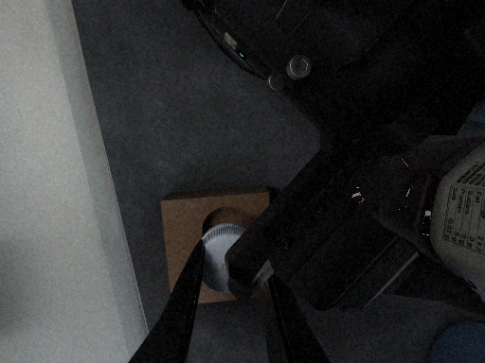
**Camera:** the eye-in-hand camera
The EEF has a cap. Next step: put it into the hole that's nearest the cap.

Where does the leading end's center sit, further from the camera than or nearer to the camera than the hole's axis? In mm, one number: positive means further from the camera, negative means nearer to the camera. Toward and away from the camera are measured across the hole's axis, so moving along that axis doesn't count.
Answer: +0.2

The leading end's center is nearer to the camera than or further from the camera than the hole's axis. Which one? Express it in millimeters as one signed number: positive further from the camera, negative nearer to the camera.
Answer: +0.2
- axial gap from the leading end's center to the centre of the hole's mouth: 31.1 mm
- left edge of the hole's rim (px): (201, 233)
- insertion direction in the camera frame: [-0.07, -0.12, 0.99]
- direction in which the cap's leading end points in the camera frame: [-0.08, -0.18, 0.98]
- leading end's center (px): (228, 250)
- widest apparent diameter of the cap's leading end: 59 px
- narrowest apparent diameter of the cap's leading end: 55 px
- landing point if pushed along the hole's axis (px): (227, 232)

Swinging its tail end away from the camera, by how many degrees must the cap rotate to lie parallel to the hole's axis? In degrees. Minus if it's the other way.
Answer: -4

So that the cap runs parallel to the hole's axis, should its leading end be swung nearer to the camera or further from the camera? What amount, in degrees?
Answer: further, 4°
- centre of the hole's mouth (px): (228, 232)
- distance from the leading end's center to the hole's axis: 0.3 mm
